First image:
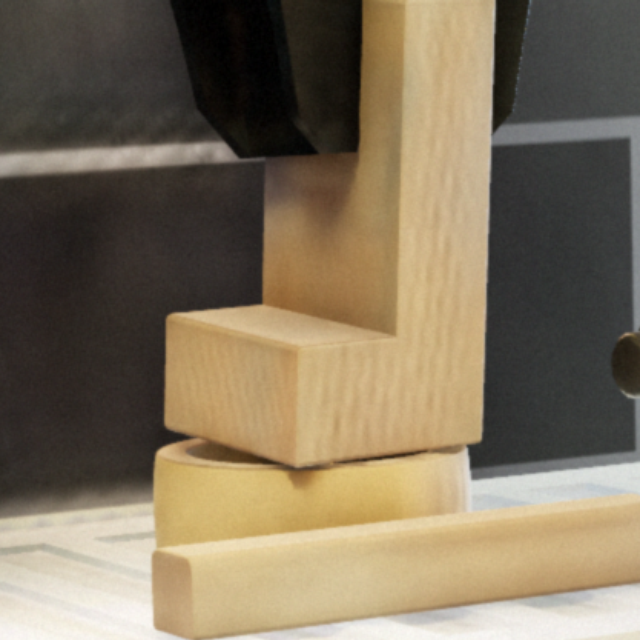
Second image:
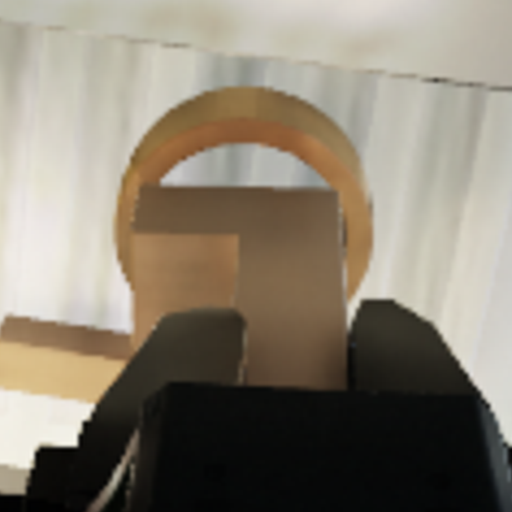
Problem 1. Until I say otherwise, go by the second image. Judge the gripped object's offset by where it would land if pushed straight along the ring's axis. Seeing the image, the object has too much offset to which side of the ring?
The left
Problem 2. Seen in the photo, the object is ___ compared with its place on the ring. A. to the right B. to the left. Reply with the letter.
B
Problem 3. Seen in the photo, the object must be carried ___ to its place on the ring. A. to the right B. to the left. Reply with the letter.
A
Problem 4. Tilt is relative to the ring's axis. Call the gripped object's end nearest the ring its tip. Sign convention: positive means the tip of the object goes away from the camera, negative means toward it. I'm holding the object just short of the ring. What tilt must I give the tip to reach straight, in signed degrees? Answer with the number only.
4.9
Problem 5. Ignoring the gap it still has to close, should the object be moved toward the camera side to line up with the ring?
Yes
